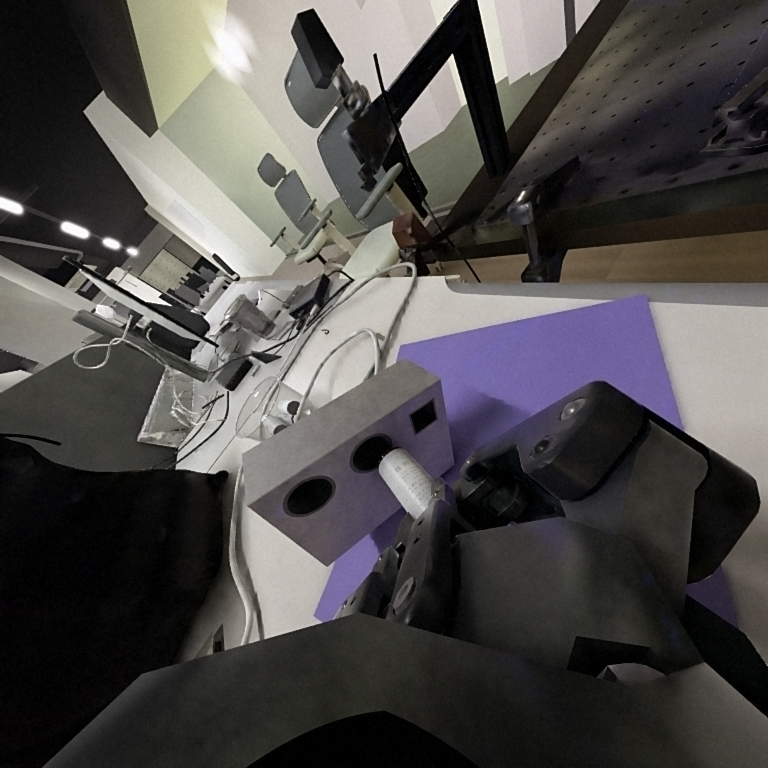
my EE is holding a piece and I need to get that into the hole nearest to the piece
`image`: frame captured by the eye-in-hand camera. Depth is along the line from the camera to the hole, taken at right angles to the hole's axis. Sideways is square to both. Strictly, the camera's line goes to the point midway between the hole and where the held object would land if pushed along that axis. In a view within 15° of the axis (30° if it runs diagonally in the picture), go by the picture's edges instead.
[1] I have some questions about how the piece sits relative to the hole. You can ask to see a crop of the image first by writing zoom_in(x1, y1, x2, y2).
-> zoom_in(320, 400, 440, 520)
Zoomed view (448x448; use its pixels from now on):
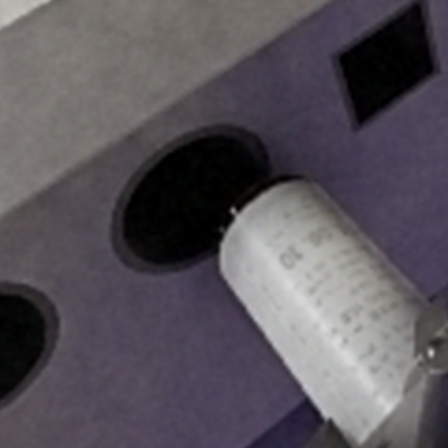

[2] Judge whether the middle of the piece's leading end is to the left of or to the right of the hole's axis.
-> Right

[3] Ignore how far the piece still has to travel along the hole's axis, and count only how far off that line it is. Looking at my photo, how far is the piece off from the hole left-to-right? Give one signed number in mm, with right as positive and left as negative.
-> +7.9 mm
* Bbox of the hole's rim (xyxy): [122, 135, 259, 264]
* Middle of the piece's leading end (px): [264, 221]

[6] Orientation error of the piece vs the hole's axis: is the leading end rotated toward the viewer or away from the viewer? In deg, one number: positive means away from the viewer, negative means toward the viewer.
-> 0
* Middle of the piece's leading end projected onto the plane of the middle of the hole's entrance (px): [249, 203]
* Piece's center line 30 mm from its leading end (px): [362, 340]
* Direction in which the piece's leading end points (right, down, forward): [-0.51, -0.40, 0.76]
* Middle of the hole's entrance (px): [193, 201]

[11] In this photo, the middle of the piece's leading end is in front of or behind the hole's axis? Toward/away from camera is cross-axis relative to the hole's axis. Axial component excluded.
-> Behind

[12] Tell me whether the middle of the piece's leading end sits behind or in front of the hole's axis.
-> Behind
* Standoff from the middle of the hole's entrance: 5.5 mm
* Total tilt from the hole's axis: 0°
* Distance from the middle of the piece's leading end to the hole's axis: 13.6 mm
